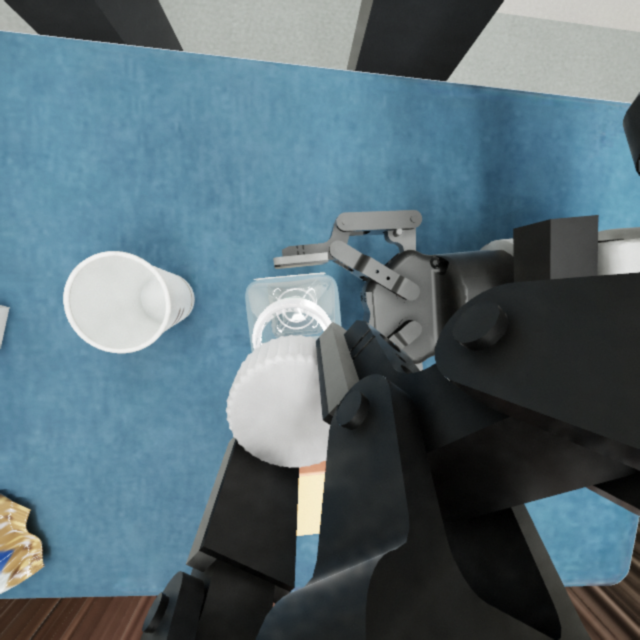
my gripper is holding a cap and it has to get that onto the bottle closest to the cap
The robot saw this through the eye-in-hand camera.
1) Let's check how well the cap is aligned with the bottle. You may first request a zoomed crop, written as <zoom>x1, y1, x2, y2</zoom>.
<zoom>170, 250, 380, 460</zoom>
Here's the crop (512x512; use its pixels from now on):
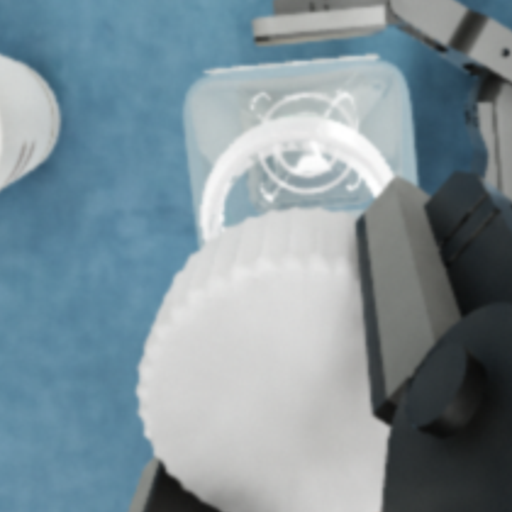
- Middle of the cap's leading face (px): [307, 339]
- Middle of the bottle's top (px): [300, 231]
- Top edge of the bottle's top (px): [299, 140]
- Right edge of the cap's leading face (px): [452, 337]
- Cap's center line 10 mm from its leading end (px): [304, 387]
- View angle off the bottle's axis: 11 degrees
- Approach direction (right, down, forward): [-0.07, -0.11, 0.99]
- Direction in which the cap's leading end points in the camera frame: [-0.04, -0.33, 0.94]

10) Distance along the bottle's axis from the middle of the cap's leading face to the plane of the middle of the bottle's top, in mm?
Can't tell exactly from nearly end-on: roughly 25 to 38 mm. A side view would settle it.
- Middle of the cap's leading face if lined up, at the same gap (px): [296, 278]
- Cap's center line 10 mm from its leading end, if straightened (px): [306, 369]
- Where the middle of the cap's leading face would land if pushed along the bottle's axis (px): [309, 277]

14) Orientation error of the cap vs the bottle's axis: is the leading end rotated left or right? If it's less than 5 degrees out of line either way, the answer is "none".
none

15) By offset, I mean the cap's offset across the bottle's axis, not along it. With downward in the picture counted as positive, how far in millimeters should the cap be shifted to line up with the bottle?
-7.9 mm

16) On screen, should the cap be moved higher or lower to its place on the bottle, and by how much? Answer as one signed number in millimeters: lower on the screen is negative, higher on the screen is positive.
+7.9 mm

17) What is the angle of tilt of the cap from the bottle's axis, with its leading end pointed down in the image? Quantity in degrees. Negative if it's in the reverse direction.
-12

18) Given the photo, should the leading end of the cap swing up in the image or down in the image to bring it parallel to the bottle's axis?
Down
